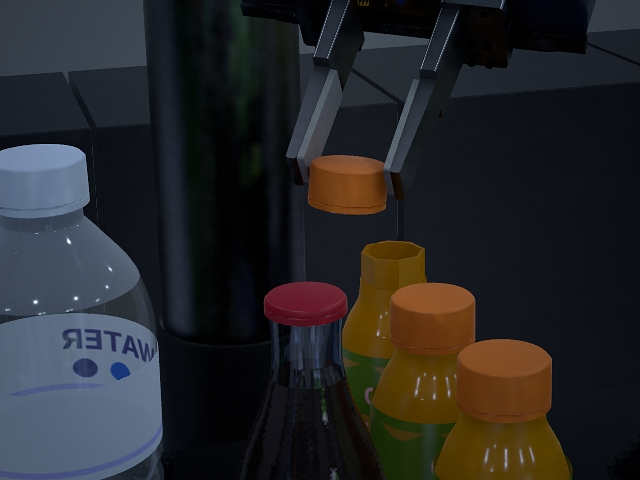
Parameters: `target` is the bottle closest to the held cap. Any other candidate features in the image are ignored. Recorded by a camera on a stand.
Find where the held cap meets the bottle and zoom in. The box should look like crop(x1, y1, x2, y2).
crop(250, 70, 520, 340)
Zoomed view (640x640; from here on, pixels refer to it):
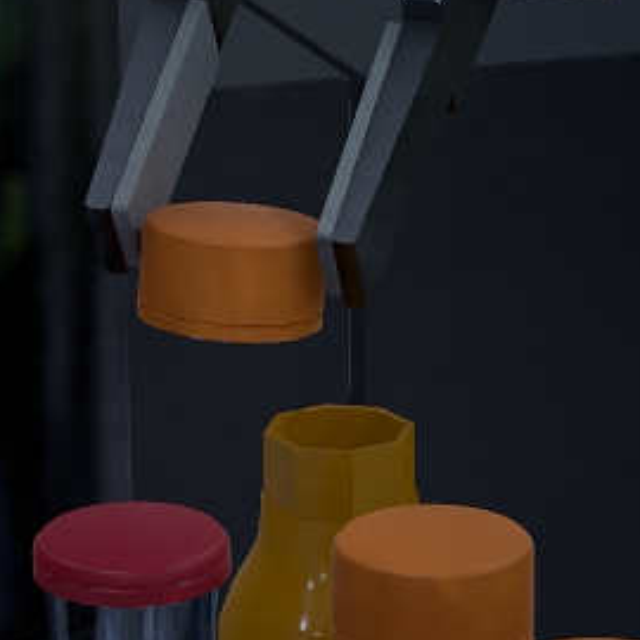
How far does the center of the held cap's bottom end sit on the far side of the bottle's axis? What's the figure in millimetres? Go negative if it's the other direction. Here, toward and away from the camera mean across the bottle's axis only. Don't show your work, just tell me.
-5.6
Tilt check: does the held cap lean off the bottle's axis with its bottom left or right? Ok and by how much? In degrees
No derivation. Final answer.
5° left
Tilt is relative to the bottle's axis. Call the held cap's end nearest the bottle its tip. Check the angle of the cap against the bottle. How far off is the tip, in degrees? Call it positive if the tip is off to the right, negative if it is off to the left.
-5°
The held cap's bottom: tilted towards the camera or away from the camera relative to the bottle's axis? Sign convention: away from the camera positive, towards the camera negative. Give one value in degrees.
-3
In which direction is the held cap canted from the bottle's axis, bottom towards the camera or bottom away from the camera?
Towards
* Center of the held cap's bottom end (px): (229, 320)
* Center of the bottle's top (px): (339, 428)
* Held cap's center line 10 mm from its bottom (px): (233, 264)
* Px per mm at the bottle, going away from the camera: 1.8
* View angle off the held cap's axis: 76°
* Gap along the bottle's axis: 21.9 mm
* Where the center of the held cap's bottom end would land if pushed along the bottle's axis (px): (231, 439)
